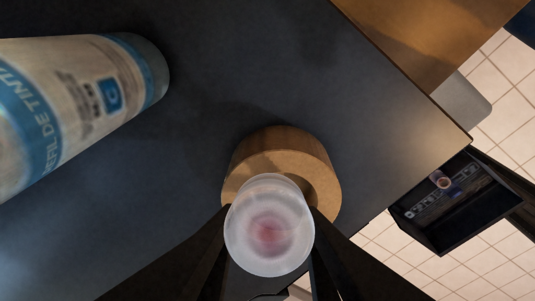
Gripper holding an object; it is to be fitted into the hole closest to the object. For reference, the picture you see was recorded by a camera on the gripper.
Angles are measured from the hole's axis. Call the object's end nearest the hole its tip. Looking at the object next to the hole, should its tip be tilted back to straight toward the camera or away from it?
Its tip should be tilted back toward the camera.

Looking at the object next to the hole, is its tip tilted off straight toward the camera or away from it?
Its tip is tilted off away from the camera.

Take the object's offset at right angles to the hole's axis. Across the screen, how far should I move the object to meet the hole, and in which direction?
6 mm to the right

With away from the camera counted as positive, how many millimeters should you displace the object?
5 mm

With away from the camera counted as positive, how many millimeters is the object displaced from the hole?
-5 mm

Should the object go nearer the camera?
No
